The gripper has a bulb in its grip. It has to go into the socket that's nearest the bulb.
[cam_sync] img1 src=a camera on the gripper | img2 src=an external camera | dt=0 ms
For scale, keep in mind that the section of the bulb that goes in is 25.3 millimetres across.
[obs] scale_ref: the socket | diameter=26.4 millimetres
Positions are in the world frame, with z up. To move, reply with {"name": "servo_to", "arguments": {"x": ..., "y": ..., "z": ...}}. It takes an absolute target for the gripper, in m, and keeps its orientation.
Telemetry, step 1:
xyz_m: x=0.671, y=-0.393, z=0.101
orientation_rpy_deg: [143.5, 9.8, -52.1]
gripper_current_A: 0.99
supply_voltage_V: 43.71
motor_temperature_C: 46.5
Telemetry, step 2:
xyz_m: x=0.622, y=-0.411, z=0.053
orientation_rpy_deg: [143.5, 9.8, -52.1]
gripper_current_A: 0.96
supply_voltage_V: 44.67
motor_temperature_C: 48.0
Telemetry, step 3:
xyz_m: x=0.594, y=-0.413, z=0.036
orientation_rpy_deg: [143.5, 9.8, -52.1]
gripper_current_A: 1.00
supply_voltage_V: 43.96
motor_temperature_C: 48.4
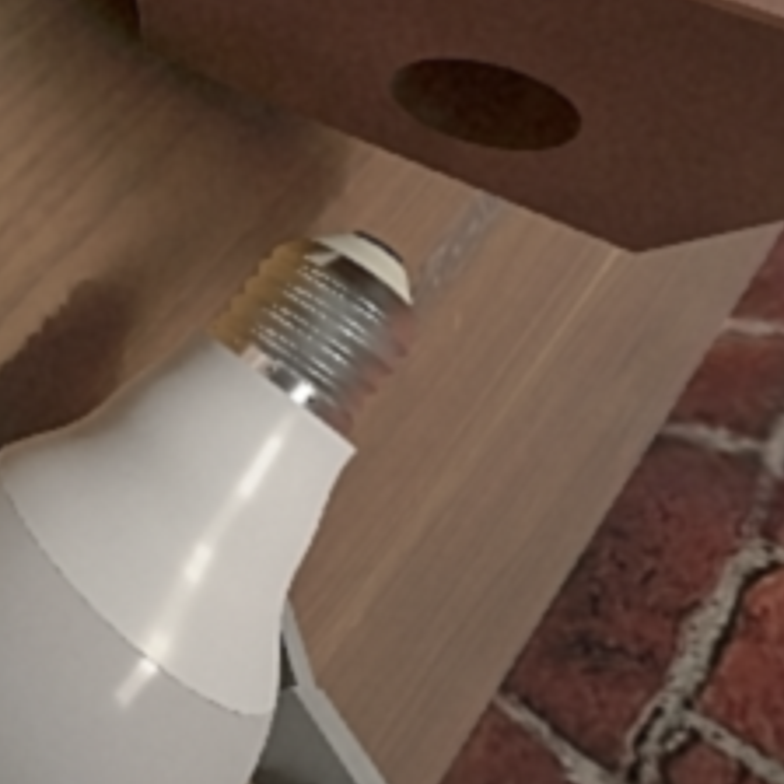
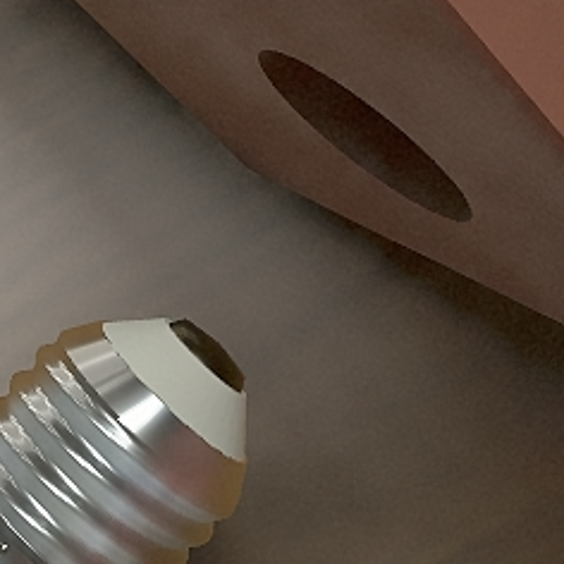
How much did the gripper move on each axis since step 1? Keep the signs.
x=-0.077, y=-0.020, z=-0.065

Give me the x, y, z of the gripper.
x=0.594, y=-0.413, z=0.036
